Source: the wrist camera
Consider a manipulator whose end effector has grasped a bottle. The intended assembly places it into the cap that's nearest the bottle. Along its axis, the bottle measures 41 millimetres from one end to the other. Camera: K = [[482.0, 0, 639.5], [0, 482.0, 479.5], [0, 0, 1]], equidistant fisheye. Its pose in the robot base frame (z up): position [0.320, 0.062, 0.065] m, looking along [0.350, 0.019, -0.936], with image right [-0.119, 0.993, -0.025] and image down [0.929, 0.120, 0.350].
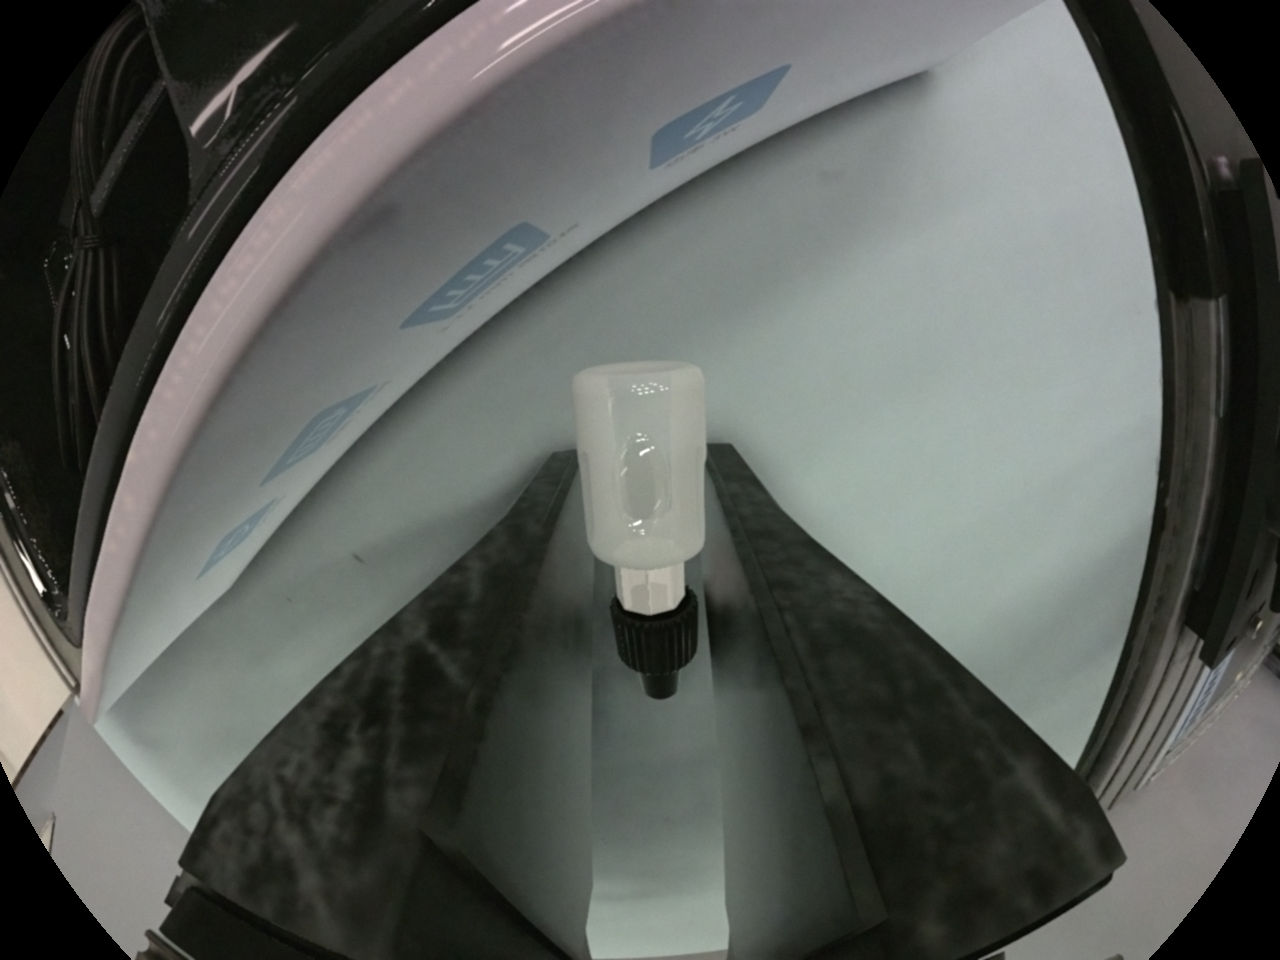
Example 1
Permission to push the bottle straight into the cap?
Yes. It's lined up and straight, so guide it straight in.
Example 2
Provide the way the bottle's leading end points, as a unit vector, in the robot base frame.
[0.98, 0.18, 0.02]
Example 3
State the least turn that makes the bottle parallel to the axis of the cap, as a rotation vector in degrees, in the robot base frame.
[0, 1, 1]
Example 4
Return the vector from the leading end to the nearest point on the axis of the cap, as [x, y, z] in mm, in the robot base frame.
[-0.1, 0.4, 0.4]
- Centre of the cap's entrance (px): (653, 599)
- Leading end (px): (650, 595)
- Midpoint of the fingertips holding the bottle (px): (647, 517)
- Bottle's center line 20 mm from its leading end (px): (644, 493)
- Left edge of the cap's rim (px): (615, 602)
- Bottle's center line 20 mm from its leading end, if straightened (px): (642, 494)
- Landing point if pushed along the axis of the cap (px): (651, 598)
